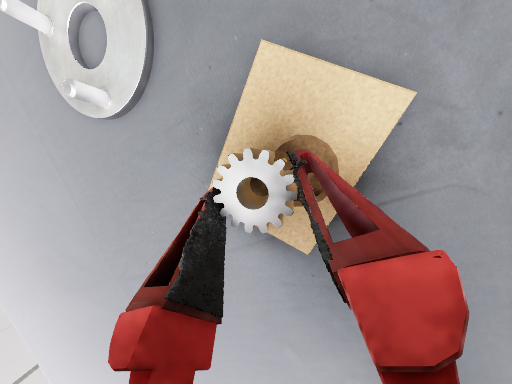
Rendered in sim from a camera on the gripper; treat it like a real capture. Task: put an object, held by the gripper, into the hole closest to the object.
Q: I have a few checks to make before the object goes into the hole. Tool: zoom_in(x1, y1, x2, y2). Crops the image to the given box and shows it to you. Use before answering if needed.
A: zoom_in(220, 30, 430, 240)
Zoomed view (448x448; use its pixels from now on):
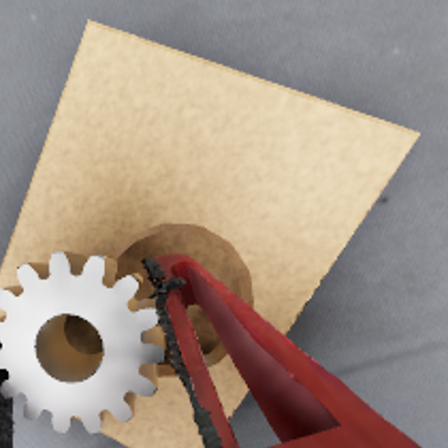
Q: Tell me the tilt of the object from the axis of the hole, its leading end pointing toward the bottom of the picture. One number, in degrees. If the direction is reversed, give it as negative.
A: -1.9
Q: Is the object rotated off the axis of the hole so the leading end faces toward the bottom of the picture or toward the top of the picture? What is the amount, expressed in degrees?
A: up, 1.9 deg
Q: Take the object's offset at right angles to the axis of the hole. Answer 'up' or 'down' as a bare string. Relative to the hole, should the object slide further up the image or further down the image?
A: up
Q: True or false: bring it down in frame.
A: False
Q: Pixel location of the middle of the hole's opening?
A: (168, 303)
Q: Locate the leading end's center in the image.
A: (89, 329)
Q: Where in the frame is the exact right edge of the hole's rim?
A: (253, 305)
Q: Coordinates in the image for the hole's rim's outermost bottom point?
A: (164, 377)
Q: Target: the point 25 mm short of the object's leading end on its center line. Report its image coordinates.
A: (68, 349)
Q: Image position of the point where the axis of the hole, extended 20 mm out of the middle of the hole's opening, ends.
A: (169, 309)
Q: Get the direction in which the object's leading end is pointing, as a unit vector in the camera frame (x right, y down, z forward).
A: [0.22, -0.23, 0.95]
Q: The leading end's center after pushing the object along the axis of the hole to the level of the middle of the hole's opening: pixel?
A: (94, 325)
